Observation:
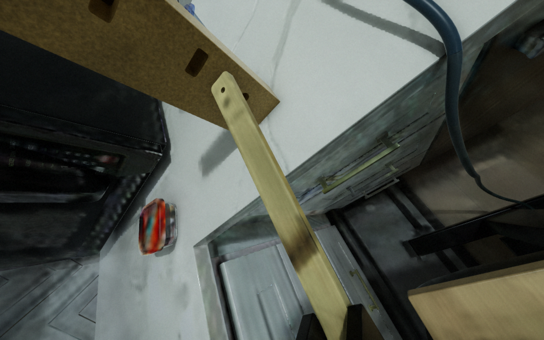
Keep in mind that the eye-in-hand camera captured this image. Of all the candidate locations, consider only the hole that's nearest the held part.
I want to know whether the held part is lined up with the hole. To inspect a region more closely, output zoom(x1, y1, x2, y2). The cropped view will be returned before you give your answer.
zoom(140, 0, 300, 160)
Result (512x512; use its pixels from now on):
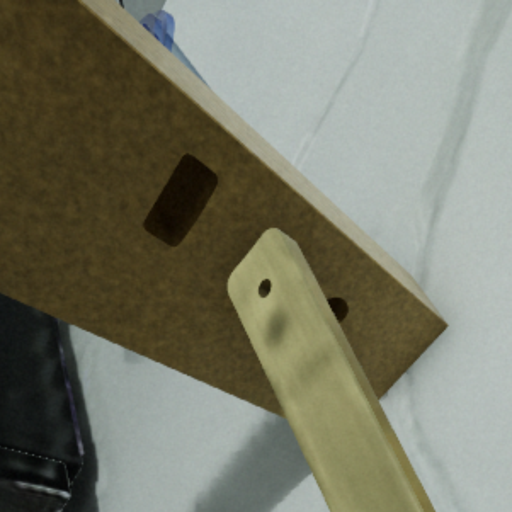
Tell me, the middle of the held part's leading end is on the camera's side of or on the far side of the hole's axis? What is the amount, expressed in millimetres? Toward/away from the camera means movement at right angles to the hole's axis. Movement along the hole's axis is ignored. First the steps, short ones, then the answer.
Leading end at [258, 258], hole at [181, 203]
Gap along the axis ≈ 29.8 mm
Pushed straight in, it lands at [230, 204]
Its miss has a component of 19.2 px away from the camera
Scale that way ≈ 3.83 px/mm
Offset = 19.2 / 3.83 = 5.0 mm
=> 5.0 mm to the far side
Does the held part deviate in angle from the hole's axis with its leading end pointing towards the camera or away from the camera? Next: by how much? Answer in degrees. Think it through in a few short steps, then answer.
Leading end at [258, 258]
50 mm back along its center line: [328, 400]
If it were straight, that would be at [318, 375]
The difference has a component of 29.9 px away from the camera
At about 3.24 px/mm, that's 29.9 / 3.24 = 9.2 mm
Its back end leans asin(9.2 / 50) = 11° that way, so its leading end points towards the camera
=> 11° towards
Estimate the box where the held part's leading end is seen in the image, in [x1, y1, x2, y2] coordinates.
[228, 224, 286, 287]
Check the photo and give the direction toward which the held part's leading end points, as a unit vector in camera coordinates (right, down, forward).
[-0.43, -0.85, 0.30]
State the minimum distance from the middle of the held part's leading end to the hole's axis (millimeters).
13.6
